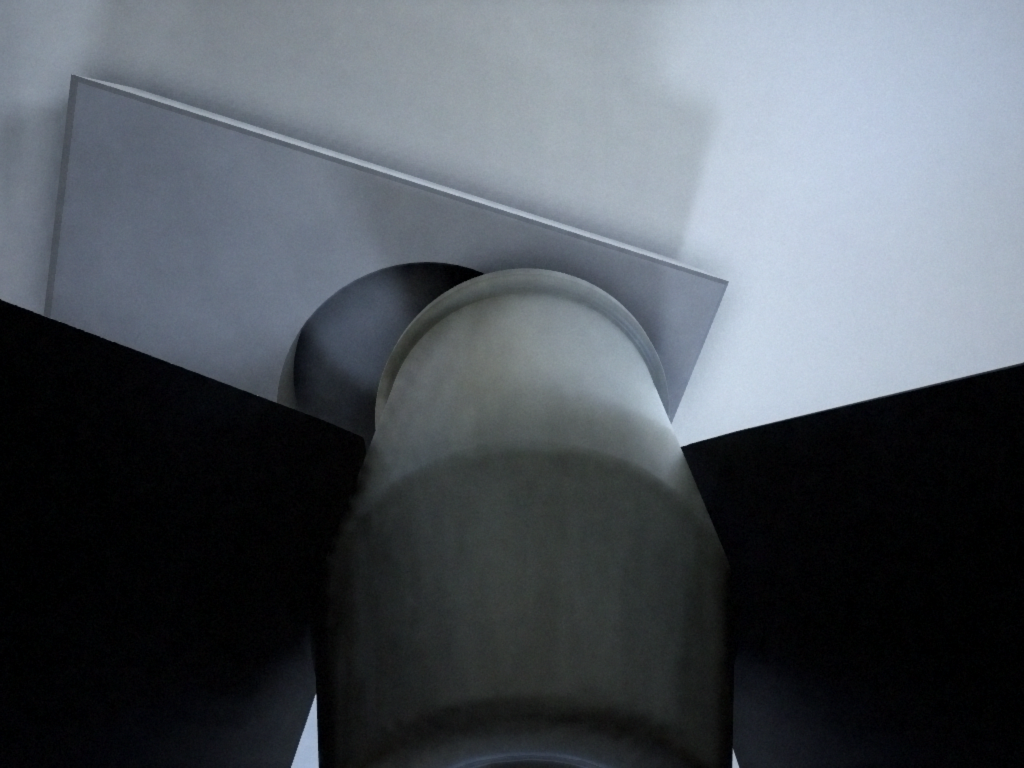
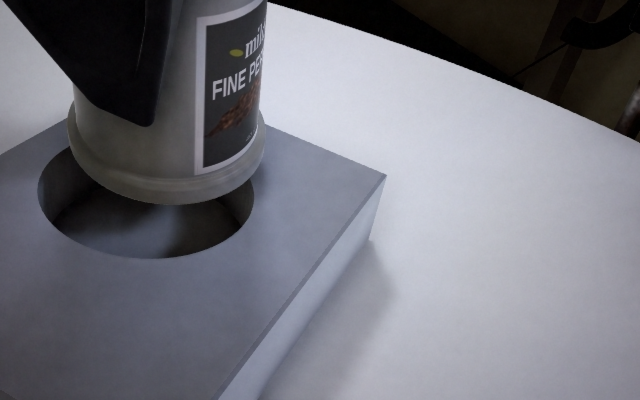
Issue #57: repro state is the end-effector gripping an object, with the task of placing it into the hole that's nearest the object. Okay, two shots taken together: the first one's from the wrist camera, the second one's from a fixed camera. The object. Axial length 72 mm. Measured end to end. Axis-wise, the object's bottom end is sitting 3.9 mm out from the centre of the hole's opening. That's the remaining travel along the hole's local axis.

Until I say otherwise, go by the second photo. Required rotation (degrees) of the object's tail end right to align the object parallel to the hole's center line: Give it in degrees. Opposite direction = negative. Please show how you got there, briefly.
Leading end at (169, 138)
20 mm back along its center line: (169, 71)
If it were straight, that would be at (171, 64)
The difference has a component of 2.0 px left
At about 4.58 px/mm, that's 2.0 / 4.58 = 0.4 mm
Its tail end leans asin(0.4 / 20) = 1° that way, so its leading end points right
=> 1
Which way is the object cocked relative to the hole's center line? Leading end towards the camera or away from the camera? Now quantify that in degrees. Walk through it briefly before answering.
If it were straight, the object would be seen about 56° from end-on
It's seen about 47° from end-on
Its tail end leans 56 - 47 = 9° towards the camera, so its leading end points away from the camera
=> away, 9°
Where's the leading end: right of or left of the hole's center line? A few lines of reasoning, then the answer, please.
Leading end at (169, 138), hole at (149, 186)
Gap along the axis ≈ 3.9 mm
Pushed straight in, it lands at (169, 151)
Its miss has a component of 18.8 px right
Scale that way ≈ 4.29 px/mm
Offset = 18.8 / 4.29 = 4.4 mm
=> right
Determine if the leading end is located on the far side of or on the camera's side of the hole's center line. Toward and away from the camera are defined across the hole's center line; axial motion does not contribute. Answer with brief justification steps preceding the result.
The second photo: leading end at (169, 138), hole at (149, 186)
The first photo: leading end at (521, 411), hole at (426, 411)
Let g be the gap along the axis, d the offset away from the second photo's camera, and s the offset to the right in the second photo
s ≈ 4.4 mm
In the second photo it looks 12.0 mm out along the axis: 0.78 g + 0.62 d - 0.01 s = 12.0
In the first photo it looks 15.0 mm across the axis (right is positive): 0.96 d + 0.29 s = 15.0
Solving: g = 4.1 mm, d = 14.3 mm
=> far side
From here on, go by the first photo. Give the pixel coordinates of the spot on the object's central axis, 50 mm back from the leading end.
(531, 628)
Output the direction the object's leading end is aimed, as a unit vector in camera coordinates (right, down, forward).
[0.00, -0.36, 0.93]
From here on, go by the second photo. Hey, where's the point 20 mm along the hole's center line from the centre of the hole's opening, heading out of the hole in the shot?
(149, 112)
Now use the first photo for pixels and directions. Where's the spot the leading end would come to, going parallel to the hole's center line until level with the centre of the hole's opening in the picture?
(517, 403)
